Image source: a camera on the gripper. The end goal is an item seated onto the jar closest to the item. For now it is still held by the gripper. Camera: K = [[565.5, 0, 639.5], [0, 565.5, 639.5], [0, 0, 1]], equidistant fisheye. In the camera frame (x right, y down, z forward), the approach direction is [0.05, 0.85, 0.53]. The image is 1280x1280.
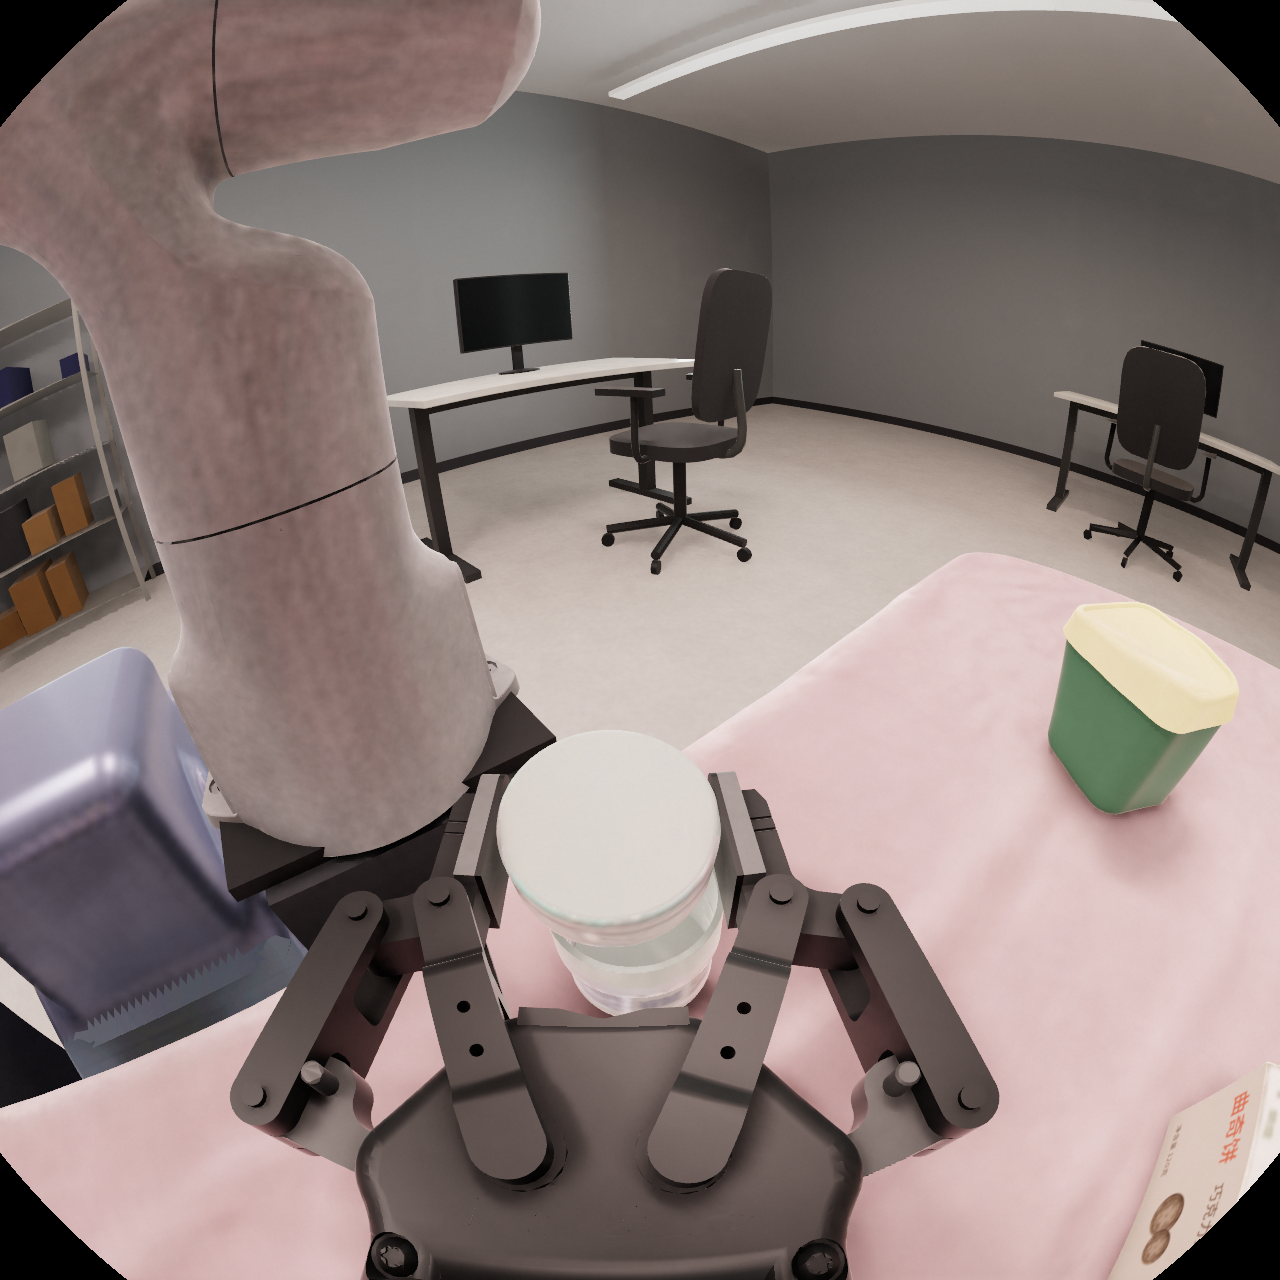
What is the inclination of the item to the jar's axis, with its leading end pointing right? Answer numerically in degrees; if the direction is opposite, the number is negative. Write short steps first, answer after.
Leading end at (611, 851)
20 mm back along its center line: (607, 816)
If it were straight, that would be at (604, 803)
The difference has a component of 1.6 px right
At about 4.08 px/mm, that's 1.6 / 4.08 = 0.4 mm
Its top leans asin(0.4 / 20) = 1° that way, so its leading end points left
So: -1
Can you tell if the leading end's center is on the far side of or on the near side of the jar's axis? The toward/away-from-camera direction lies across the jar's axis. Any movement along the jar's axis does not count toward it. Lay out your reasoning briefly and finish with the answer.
Leading end at (611, 851), jar at (633, 892)
Gap along the axis ≈ 11.7 mm
Pushed straight on, it lands at (614, 874)
Its miss has a component of 19.4 px to the far side
Scale that way ≈ 2.85 px/mm
Offset = 19.4 / 2.85 = 6.8 mm
So: Far side
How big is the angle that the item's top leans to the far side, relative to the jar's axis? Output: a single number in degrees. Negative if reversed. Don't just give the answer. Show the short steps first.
If it were straight, the item would be seen about 37° from end-on
It's seen about 25° from end-on
Its top leans 37 - 25 = 12° to the near side, so its leading end points to the far side
So: -12
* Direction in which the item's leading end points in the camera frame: [0.00, 0.72, 0.69]
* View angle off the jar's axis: 33°
